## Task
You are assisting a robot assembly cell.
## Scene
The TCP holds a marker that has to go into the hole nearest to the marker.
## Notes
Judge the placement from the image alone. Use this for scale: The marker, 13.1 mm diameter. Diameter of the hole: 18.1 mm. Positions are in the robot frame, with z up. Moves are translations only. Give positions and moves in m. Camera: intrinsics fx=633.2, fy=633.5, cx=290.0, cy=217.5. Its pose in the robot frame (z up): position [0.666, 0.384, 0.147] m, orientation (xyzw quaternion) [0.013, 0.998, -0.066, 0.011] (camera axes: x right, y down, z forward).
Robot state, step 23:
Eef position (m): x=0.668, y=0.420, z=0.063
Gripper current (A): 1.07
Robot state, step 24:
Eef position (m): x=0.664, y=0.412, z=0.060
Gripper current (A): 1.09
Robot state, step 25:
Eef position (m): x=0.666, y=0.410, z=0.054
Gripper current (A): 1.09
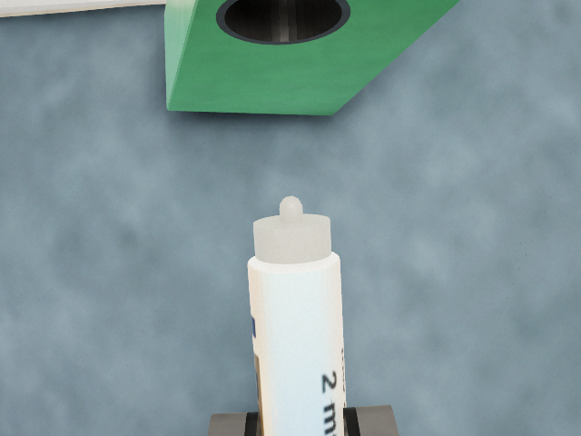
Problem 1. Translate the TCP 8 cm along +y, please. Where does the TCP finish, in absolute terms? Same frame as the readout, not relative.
x=0.666, y=0.490, z=0.054
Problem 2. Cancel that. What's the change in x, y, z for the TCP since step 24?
x=0.002, y=-0.002, z=-0.006
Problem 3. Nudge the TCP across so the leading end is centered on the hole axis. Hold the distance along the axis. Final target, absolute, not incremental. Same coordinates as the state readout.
x=0.666, y=0.410, z=0.049
